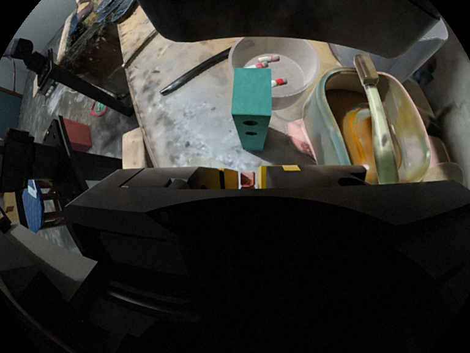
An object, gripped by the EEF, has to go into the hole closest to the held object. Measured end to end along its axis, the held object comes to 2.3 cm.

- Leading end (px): (247, 171)
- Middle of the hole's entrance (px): (250, 123)

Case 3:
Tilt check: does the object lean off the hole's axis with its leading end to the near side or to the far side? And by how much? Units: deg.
Near side, 6°
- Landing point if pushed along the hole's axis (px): (250, 122)
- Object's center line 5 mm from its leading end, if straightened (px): (247, 180)
